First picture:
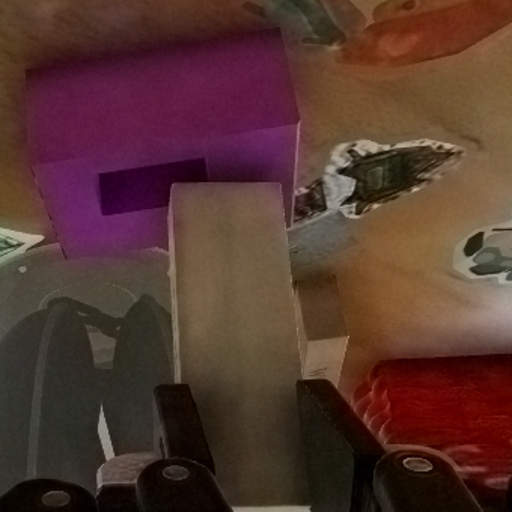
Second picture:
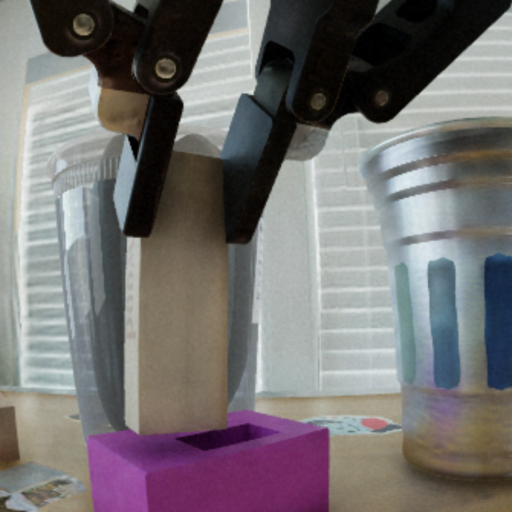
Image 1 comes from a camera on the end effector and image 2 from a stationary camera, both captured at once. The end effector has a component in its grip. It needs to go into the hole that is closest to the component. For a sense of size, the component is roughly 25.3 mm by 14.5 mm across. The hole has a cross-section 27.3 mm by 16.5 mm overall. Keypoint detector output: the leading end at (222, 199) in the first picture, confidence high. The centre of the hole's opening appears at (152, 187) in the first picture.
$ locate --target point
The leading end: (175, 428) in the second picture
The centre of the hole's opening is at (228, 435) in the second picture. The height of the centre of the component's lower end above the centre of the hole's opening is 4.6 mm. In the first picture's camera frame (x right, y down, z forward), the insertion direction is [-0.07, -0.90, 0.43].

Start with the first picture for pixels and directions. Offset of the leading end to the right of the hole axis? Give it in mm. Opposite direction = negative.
16.0
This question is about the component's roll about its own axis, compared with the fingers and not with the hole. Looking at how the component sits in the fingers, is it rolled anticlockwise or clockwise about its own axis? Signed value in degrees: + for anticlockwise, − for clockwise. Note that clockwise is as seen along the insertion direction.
1
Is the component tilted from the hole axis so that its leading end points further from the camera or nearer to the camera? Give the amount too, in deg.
Nearer, 1°
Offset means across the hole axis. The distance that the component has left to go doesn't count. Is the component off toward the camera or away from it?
away
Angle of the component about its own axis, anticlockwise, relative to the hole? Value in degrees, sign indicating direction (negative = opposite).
-9
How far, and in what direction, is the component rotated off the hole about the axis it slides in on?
9 degrees clockwise
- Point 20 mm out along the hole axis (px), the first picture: (160, 258)
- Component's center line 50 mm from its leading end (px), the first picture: (237, 395)
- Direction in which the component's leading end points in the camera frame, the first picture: [-0.01, -0.91, 0.41]
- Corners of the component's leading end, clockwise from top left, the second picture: (124, 425), (206, 420), (228, 429), (138, 436)
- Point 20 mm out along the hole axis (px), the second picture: (226, 368)
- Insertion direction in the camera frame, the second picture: [0.04, 1.00, -0.04]
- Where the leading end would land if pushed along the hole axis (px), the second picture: (176, 443)
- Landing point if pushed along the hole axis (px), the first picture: (220, 184)
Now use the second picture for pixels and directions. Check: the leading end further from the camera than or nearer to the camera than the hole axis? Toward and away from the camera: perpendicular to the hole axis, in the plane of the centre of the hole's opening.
Nearer
